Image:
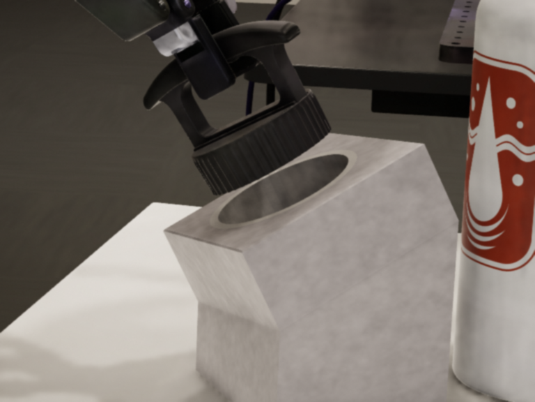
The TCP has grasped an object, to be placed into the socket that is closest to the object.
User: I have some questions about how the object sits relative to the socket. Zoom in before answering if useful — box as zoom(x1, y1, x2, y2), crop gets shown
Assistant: zoom(190, 40, 420, 270)
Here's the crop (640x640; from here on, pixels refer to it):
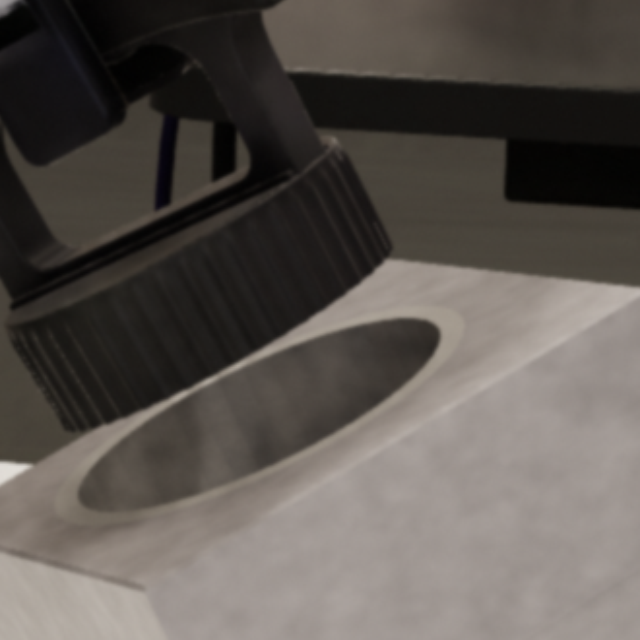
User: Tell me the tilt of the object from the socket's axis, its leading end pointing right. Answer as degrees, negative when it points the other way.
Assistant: 4
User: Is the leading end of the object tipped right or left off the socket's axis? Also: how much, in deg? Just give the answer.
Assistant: right, 4°
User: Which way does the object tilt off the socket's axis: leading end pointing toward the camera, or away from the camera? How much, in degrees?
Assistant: toward, 6°
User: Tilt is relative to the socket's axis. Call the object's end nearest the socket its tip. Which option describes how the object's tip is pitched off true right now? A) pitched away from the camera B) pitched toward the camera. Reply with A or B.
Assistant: B
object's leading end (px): (228, 337)
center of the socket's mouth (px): (258, 413)
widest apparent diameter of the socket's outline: 397 px
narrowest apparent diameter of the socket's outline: 101 px
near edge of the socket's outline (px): (281, 461)
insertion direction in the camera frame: [0.42, 0.87, 0.26]
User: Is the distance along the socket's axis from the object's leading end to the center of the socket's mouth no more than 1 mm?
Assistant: no
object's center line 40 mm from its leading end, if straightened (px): (135, 140)
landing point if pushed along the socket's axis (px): (264, 411)
